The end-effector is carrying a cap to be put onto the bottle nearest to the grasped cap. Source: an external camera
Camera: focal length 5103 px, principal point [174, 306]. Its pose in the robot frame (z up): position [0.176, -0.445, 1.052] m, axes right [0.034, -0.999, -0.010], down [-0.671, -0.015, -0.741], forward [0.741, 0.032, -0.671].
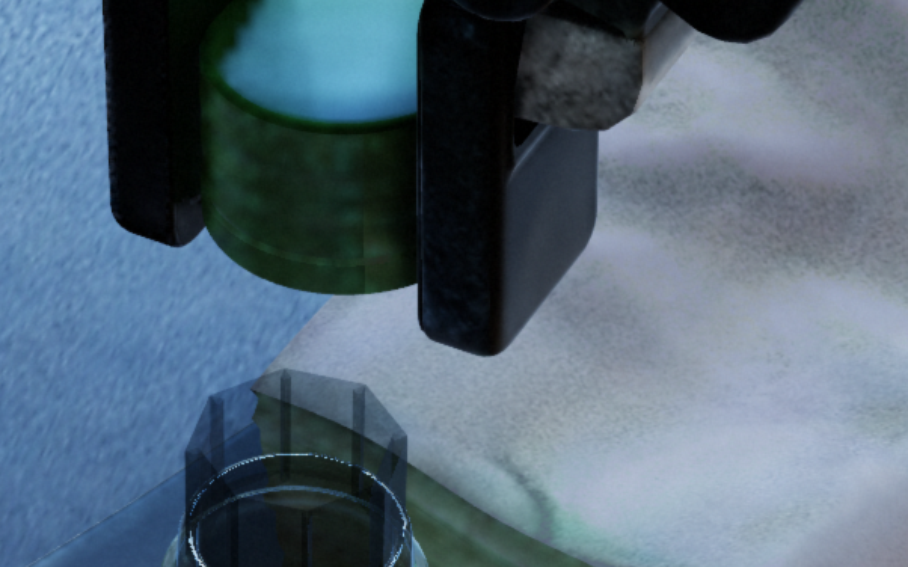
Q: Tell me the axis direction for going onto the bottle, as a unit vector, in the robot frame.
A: [0.00, 0.00, -1.00]
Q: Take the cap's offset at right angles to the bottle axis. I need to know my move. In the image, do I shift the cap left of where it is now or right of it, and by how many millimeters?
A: Left of it, 4.2 mm
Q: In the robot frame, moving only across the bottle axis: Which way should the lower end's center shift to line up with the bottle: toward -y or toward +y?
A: +y
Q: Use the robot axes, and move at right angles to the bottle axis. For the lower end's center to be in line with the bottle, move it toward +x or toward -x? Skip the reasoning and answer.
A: +x
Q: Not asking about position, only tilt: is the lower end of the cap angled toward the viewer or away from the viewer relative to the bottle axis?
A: toward
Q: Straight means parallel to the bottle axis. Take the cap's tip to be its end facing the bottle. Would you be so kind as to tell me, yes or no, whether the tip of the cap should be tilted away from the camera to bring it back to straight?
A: Yes
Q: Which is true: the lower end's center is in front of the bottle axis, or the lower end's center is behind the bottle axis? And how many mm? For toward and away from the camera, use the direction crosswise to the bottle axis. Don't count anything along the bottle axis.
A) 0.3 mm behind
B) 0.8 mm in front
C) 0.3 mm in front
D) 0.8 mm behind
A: B
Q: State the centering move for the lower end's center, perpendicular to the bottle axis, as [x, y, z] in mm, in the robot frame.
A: [0.8, 4.2, 0.0]
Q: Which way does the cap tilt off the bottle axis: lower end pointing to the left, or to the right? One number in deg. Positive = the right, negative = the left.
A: 1.1
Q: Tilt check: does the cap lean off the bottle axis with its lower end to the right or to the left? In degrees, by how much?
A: right, 1.1 degrees
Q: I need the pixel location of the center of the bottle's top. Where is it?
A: [297, 443]
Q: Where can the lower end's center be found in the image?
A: [347, 207]
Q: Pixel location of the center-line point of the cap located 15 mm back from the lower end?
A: [345, 69]
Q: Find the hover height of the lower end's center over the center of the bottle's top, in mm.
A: 29.7 mm
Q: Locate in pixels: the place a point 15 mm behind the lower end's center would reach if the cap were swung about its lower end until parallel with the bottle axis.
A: [349, 76]
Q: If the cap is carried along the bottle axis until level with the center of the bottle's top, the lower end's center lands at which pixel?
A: [343, 450]
